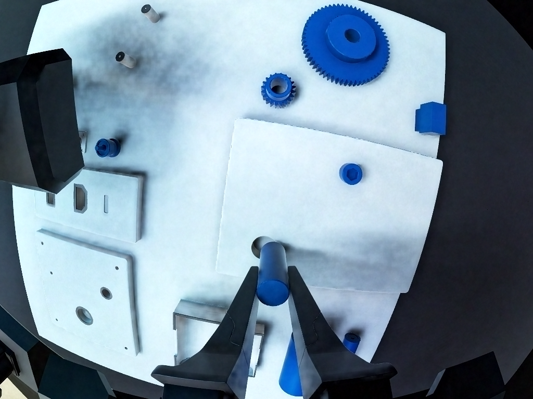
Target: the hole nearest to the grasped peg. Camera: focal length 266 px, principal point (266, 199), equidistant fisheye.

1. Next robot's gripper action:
Swing the grasped peg's rear end 2° toward the viewer, pivoting on its leading end. Shift the grasped peg 6 mm to the left and 2 mm toward the viewer. Then push it straight in.
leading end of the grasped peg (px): (272, 252)
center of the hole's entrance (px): (264, 248)
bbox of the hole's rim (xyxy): [251, 236, 276, 259]
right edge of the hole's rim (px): (276, 248)
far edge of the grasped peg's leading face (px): (272, 263)
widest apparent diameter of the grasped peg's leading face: 25 px
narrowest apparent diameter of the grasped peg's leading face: 22 px
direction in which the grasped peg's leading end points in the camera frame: [0.02, -0.22, 0.98]
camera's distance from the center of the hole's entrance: 17.7 cm
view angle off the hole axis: 21°
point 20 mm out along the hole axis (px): (263, 260)
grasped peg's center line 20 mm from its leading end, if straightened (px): (273, 265)
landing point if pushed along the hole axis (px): (272, 250)
